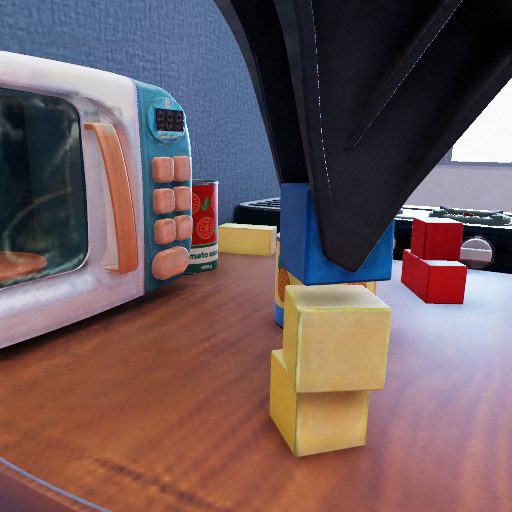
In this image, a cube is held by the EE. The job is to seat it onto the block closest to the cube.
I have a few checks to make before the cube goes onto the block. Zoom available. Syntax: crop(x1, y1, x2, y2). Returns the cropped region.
crop(230, 170, 440, 380)
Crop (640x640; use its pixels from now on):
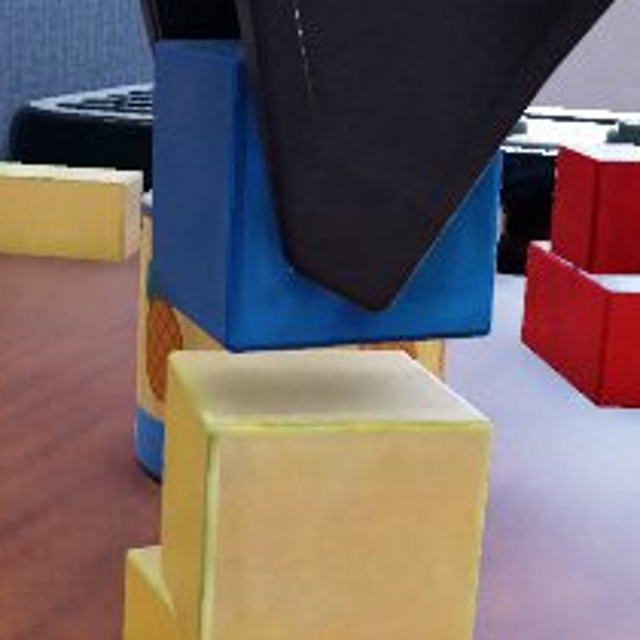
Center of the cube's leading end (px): [311, 313]
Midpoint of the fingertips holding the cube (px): [276, 258]
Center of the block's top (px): [316, 383]
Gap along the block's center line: 8.7 mm
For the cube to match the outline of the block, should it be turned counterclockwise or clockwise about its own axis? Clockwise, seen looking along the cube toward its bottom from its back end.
Clockwise
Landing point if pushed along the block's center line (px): [306, 388]
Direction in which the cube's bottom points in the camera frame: [-0.01, 0.98, 0.21]
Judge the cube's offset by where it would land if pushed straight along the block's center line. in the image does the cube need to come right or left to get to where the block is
right
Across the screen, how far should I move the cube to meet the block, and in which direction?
1.1 mm to the right
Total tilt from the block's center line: 1.1°
